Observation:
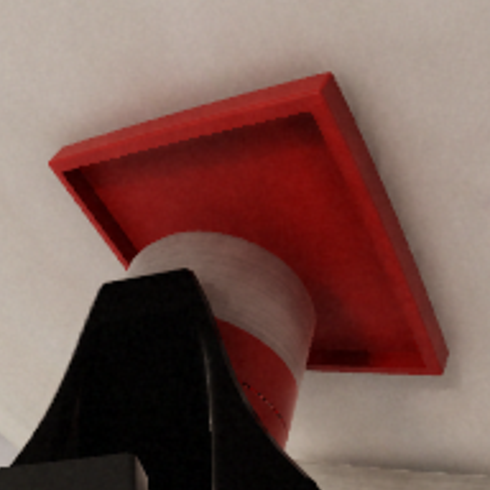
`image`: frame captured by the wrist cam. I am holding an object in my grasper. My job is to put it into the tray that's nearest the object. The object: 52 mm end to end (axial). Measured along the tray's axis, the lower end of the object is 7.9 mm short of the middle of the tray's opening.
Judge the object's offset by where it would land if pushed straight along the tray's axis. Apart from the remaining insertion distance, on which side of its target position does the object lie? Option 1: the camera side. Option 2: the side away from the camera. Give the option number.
2
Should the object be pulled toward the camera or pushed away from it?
pulled
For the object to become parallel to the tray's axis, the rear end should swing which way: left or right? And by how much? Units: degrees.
9° left
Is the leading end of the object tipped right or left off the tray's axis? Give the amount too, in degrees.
9° left
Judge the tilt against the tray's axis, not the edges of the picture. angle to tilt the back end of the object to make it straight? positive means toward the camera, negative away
-6°
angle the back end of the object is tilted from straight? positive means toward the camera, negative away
+6°
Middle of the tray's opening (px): (241, 268)
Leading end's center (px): (222, 298)
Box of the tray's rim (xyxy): [59, 109, 428, 369]
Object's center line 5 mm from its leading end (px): (217, 312)
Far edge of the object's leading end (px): (196, 344)
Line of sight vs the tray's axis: 53°
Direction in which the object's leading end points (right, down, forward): [0.31, -0.70, 0.64]
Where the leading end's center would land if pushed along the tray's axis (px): (234, 277)
